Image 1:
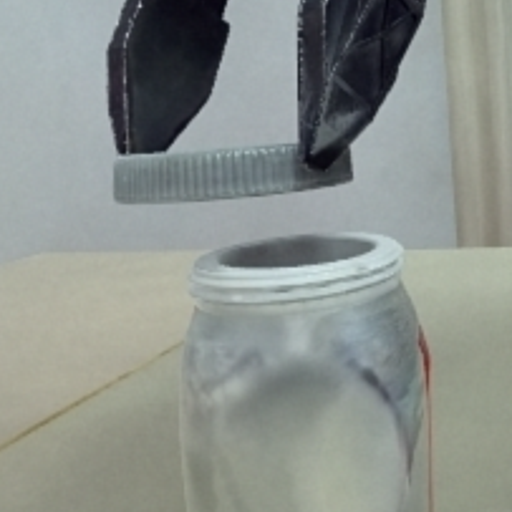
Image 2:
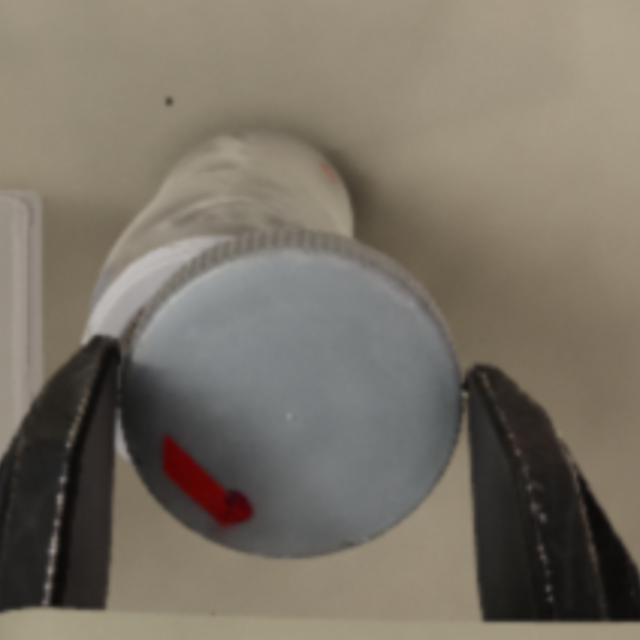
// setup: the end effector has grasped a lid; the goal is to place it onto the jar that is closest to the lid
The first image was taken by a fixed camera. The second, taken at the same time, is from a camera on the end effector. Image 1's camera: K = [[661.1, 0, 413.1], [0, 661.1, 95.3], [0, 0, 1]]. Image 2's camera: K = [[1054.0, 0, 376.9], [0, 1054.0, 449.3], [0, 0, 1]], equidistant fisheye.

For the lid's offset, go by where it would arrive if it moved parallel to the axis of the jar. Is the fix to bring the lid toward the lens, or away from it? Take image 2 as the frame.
Away from the lens, 5.5 mm.

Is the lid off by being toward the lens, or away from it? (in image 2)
Toward the lens, 5.5 mm.

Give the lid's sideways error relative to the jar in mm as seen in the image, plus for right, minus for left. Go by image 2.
+12.2 mm

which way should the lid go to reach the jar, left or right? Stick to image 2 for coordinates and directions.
left

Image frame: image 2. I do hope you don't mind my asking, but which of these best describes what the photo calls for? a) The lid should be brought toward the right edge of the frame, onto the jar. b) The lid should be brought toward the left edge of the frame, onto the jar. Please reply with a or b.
b
